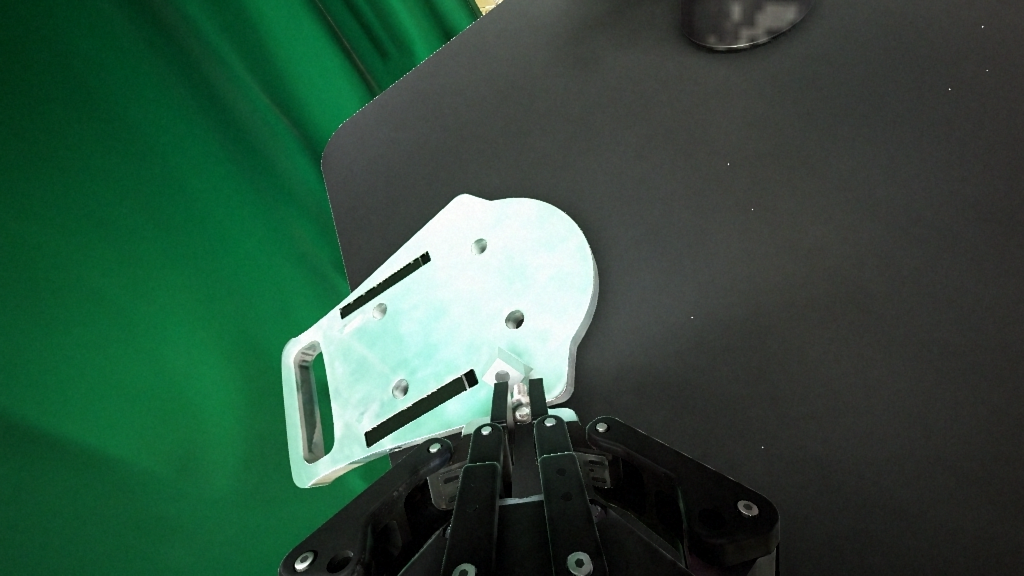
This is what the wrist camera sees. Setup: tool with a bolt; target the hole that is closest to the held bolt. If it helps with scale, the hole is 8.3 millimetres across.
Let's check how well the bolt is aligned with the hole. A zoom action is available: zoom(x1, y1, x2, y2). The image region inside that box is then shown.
zoom(470, 330, 570, 430)
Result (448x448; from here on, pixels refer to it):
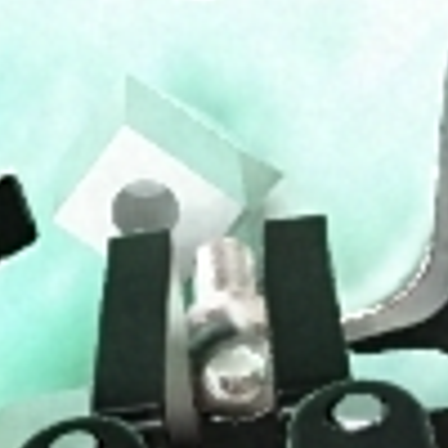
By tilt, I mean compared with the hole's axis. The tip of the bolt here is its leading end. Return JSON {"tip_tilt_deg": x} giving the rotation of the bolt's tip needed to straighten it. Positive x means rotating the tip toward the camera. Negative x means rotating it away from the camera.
{"tip_tilt_deg": -2.6}
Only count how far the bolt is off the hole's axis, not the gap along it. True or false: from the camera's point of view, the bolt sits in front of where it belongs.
False
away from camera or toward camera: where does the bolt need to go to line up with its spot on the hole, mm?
toward camera, 7 mm
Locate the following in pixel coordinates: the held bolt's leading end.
(224, 266)
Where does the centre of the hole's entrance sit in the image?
(145, 211)
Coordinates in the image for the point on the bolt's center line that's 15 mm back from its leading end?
(231, 331)
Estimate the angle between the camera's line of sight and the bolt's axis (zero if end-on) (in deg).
28.0°
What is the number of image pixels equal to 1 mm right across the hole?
8.3
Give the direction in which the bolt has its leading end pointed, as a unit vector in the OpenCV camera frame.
[-0.03, -0.21, 0.98]
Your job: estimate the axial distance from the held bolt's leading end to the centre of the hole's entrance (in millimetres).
1 mm
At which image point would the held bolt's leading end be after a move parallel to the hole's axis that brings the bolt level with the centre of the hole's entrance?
(224, 263)
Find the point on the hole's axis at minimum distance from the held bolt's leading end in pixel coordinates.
(145, 214)
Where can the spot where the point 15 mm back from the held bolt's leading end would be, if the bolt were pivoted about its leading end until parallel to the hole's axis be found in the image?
(231, 325)
